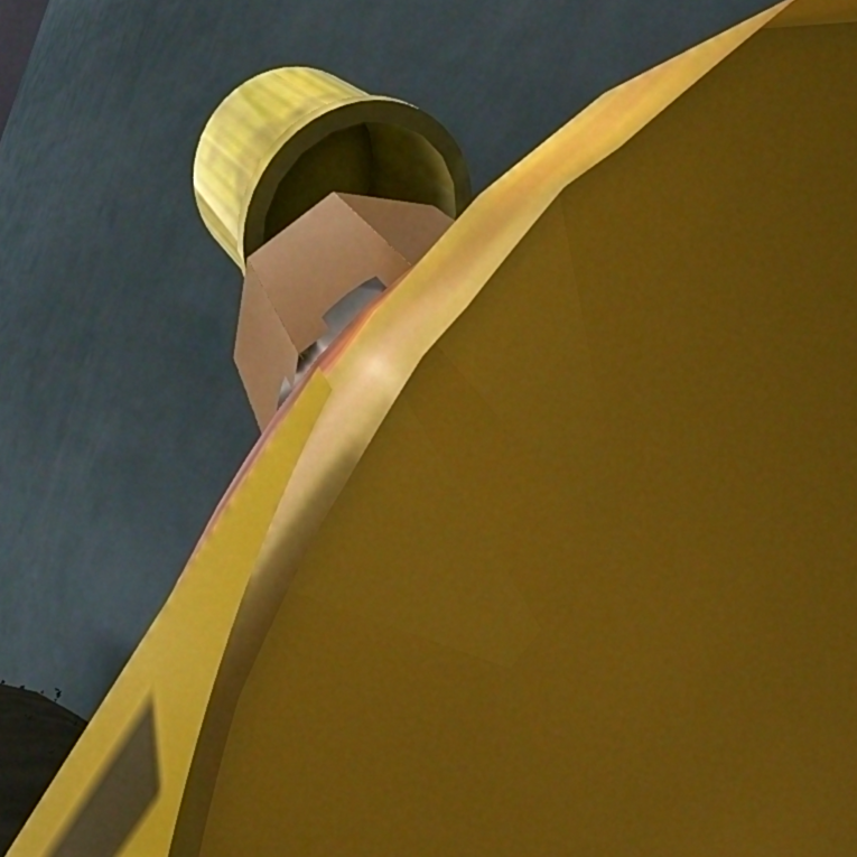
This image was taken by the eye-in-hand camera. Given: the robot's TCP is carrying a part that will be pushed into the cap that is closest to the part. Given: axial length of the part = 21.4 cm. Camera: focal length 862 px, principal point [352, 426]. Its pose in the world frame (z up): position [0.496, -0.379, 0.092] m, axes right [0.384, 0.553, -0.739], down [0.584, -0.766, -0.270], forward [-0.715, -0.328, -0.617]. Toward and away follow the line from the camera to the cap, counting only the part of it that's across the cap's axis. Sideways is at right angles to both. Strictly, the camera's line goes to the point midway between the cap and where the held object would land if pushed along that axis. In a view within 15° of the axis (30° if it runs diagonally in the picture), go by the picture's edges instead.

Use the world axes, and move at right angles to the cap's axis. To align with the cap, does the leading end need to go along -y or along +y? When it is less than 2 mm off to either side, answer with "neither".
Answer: +y
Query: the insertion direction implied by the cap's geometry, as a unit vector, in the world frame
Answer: [-1.00, -0.08, 0.00]
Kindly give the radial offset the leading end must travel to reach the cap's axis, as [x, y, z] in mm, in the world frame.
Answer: [-0.4, 5.4, -11.8]
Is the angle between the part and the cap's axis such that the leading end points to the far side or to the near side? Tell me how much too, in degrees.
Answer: far side, 12 degrees
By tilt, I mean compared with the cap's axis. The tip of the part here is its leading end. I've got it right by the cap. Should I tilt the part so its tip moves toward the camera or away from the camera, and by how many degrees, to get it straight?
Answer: Tip toward the camera, 12°
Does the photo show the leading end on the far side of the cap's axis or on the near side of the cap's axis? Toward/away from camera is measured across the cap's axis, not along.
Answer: near side
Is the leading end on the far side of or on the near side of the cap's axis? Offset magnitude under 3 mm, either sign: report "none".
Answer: near side
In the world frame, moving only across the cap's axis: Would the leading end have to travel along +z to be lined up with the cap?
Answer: no
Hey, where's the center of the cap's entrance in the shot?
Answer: [363, 231]
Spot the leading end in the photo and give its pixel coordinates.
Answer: [359, 319]
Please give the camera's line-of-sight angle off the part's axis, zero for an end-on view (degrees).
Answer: 26 degrees
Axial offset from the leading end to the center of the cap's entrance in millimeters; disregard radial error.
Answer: 25.7 mm
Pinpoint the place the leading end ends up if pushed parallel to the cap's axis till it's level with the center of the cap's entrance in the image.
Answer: [269, 230]
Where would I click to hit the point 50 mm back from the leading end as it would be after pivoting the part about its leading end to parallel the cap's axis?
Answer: [729, 685]
